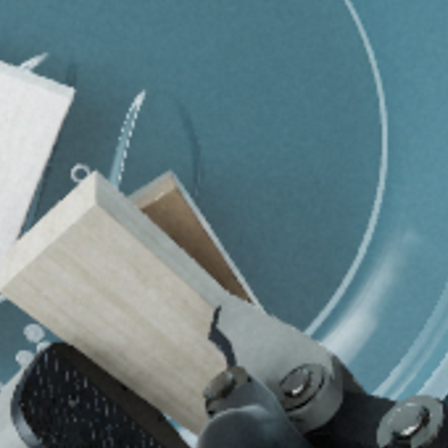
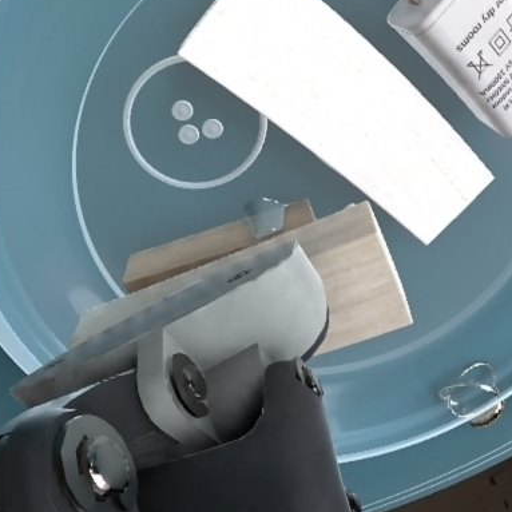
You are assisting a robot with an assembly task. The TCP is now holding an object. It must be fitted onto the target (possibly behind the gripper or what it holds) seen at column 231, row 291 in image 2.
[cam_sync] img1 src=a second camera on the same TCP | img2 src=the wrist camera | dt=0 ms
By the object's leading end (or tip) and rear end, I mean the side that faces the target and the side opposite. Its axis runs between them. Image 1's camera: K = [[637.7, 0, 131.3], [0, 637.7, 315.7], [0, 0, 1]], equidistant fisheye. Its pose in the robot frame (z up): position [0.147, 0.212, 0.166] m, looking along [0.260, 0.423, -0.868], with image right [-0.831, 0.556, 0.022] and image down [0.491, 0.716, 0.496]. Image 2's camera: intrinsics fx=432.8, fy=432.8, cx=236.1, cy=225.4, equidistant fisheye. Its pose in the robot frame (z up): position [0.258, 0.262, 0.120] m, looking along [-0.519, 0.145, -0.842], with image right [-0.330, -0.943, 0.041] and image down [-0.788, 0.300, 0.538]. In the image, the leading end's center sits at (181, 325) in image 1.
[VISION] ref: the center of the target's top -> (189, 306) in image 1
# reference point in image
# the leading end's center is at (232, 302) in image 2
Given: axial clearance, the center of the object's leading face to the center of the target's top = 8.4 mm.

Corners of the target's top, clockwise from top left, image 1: (74, 247), (176, 183), (289, 358), (199, 407)
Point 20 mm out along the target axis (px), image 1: (198, 347)
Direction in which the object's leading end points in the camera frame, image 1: [-0.04, -0.62, 0.78]
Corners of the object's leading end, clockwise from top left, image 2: (85, 310), (367, 199), (402, 287), (140, 369)
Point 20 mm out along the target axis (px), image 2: (234, 340)
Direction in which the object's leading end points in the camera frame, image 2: [0.11, -0.52, 0.85]
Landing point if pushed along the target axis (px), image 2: (231, 283)
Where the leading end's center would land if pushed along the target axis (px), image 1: (178, 309)

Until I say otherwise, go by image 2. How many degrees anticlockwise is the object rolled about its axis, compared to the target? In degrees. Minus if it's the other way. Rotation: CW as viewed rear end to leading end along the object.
10

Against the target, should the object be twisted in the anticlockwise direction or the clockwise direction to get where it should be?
clockwise

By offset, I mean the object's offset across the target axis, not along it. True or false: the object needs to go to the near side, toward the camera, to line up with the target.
False

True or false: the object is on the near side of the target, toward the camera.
True

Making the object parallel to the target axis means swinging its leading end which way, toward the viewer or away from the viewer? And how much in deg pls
1° toward

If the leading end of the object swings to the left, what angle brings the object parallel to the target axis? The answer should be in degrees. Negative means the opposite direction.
8

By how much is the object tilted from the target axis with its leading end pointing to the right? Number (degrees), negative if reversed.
8
